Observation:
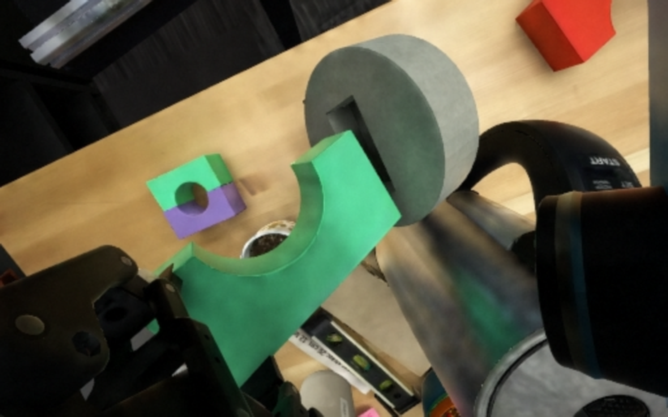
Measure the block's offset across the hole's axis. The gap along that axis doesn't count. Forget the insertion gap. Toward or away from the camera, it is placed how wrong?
Too much toward the camera
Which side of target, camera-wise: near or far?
Near.
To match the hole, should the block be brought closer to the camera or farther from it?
Farther
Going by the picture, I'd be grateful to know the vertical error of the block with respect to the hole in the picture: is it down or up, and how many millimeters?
Down, 18.0 mm
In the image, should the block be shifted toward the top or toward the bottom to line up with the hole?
Toward the top
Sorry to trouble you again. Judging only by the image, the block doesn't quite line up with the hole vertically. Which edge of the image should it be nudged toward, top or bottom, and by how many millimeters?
Top, 18.0 mm
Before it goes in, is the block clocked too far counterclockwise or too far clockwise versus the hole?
clockwise
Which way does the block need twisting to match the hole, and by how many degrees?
Counterclockwise, 5°
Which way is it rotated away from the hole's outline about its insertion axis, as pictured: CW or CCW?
CW
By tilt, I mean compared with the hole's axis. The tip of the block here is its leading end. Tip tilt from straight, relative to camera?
6° toward the camera.
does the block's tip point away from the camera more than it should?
no
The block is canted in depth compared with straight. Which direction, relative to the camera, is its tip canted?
Toward the camera
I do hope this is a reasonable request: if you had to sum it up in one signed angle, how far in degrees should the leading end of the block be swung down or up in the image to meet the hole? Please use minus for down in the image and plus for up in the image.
-9°
